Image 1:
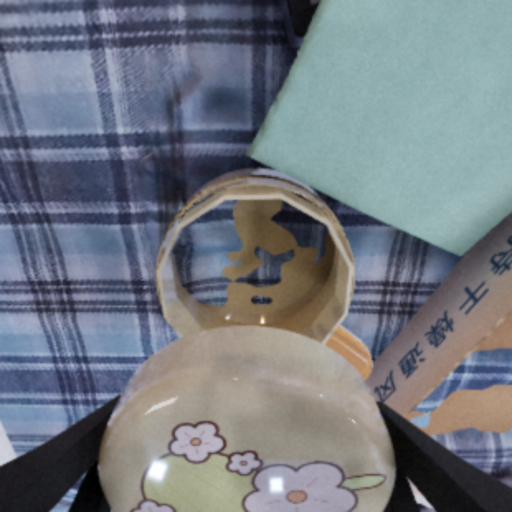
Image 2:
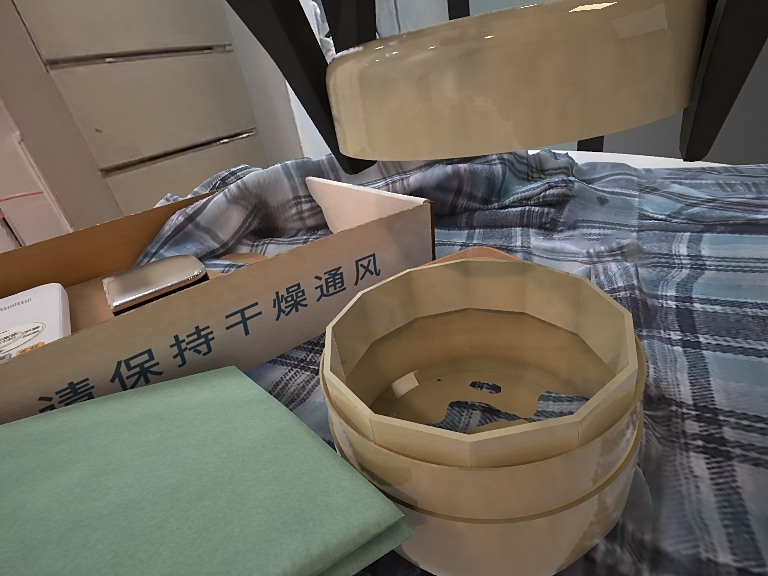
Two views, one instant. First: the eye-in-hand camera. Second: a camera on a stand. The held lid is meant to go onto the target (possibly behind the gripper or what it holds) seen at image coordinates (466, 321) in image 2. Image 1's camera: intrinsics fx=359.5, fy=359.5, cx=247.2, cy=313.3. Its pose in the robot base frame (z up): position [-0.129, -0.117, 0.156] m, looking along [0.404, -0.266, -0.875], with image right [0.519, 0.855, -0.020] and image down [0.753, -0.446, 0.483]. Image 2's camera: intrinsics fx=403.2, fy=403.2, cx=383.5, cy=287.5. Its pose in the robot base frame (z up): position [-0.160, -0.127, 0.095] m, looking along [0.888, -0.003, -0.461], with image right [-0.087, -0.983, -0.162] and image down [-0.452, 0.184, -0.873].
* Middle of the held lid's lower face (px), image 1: (247, 436)
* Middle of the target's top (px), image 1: (254, 293)
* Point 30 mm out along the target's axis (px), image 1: (254, 340)
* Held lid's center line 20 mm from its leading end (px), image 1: (245, 500)
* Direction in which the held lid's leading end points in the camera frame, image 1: [0.02, -0.47, 0.88]
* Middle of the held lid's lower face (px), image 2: (494, 119)
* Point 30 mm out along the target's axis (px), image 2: (456, 194)
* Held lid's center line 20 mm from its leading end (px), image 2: (491, 19)
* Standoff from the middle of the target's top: 40 mm
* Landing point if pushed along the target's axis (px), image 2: (499, 269)
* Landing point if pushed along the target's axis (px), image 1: (249, 356)
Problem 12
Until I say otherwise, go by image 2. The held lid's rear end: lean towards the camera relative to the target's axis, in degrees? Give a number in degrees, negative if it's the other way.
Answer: +1
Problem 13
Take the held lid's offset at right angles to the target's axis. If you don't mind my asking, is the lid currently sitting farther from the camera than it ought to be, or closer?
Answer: farther
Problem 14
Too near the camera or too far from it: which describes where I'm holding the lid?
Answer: Too far from it.
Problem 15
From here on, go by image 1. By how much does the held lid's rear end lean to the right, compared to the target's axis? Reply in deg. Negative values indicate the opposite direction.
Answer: 0
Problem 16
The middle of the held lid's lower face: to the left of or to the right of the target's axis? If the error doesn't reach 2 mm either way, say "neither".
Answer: neither
